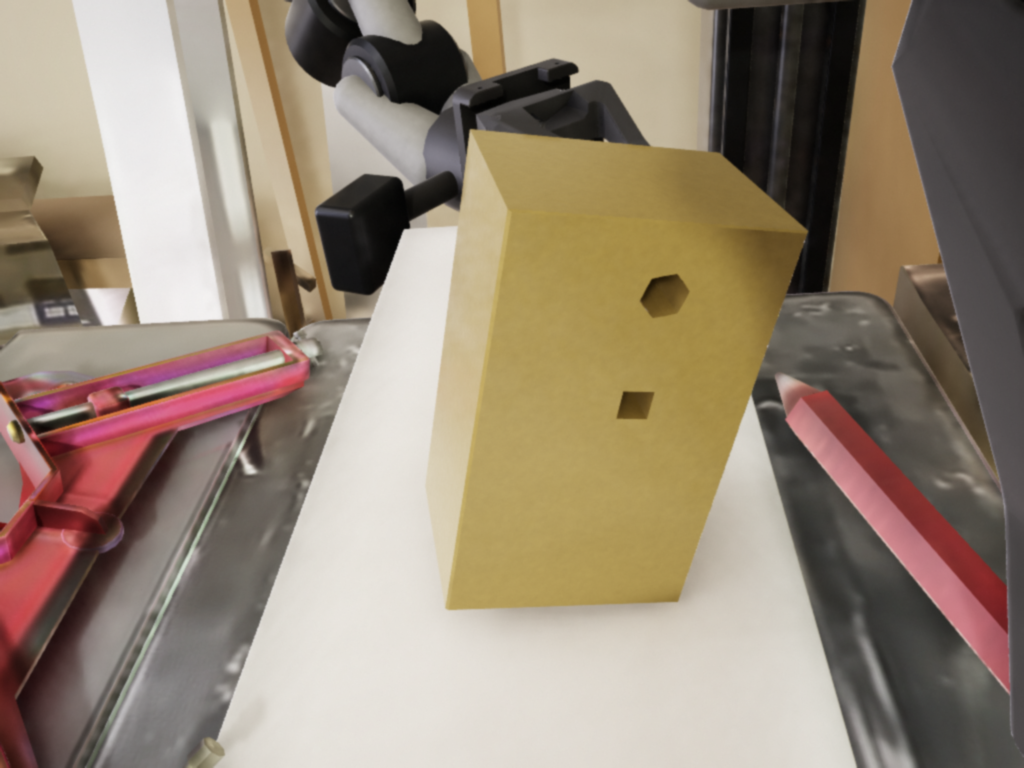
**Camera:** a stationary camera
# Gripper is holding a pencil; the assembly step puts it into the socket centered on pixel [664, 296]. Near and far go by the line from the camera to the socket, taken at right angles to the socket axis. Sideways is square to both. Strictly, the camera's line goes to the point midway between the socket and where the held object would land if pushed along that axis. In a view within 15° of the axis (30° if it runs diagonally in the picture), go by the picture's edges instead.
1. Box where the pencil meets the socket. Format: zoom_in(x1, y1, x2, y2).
zoom_in(620, 210, 960, 550)
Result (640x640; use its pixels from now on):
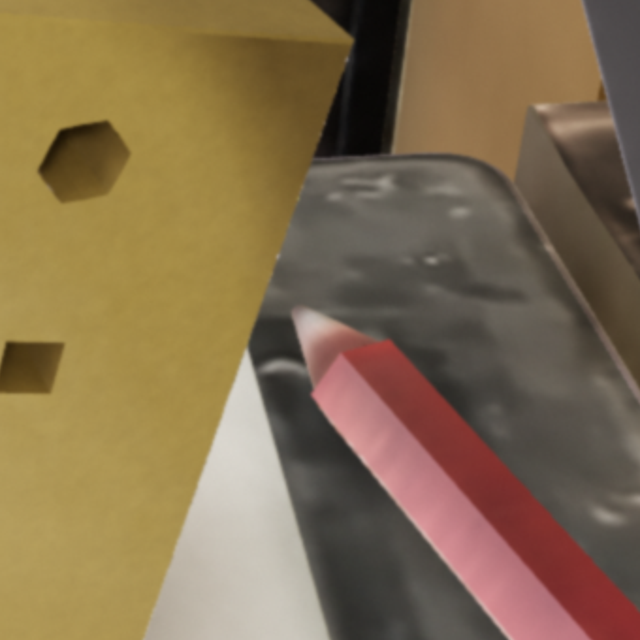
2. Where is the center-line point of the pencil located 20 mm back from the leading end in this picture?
[431, 464]
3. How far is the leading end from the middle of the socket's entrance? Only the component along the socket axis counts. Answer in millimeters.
23 mm
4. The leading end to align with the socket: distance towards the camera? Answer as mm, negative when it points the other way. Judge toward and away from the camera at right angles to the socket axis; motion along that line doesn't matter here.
9
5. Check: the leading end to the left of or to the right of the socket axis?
right
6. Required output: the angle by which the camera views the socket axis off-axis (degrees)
35
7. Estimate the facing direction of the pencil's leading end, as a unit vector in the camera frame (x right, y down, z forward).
[-0.28, -0.59, 0.75]
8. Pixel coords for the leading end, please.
[294, 306]
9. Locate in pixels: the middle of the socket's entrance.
[84, 162]
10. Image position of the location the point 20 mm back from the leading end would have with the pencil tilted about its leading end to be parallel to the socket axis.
[411, 452]
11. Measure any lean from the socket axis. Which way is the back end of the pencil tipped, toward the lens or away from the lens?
Away from the lens
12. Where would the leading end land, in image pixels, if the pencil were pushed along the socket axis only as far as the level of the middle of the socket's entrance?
[190, 177]
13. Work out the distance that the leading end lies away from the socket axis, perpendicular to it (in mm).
11
